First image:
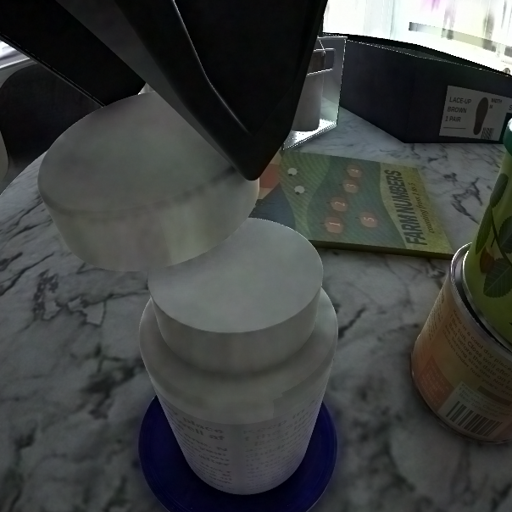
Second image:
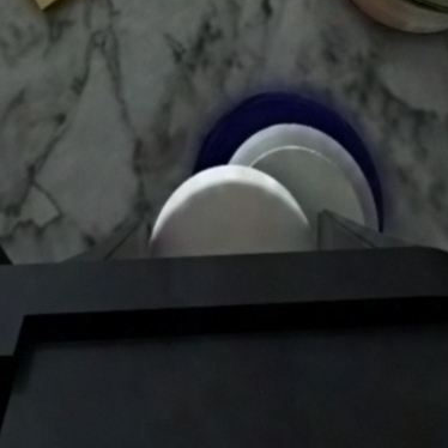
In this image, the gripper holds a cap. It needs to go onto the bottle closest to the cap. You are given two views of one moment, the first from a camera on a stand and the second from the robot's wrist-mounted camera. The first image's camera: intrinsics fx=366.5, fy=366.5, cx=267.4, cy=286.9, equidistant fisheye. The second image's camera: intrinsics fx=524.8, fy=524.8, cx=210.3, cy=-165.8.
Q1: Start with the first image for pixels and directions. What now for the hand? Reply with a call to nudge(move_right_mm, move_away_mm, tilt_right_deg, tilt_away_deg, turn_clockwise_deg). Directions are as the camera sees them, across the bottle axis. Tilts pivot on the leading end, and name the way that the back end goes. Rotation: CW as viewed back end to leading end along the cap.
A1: nudge(15.8, -11.6, 4, 11, 0)
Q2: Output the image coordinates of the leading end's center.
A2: [156, 191]
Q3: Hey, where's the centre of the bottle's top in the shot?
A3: [234, 264]
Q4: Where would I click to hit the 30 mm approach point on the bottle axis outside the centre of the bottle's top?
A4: [230, 137]
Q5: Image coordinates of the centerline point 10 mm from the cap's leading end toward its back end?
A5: [147, 155]
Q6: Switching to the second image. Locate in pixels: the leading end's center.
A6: [232, 263]
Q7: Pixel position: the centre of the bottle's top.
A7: [297, 226]
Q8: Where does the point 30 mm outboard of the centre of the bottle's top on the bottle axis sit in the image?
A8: [301, 248]
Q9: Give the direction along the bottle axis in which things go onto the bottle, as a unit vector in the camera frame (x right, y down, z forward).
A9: [0.11, 0.47, 0.87]
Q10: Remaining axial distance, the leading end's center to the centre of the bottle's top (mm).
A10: 14.6 mm
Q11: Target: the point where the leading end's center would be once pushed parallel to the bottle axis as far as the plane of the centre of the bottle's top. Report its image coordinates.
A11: [236, 251]
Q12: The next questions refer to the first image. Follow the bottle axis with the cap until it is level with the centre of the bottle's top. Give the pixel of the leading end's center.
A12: [165, 243]
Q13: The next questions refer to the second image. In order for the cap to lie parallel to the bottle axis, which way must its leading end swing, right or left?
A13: right
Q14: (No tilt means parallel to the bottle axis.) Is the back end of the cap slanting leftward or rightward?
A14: It slants rightward.
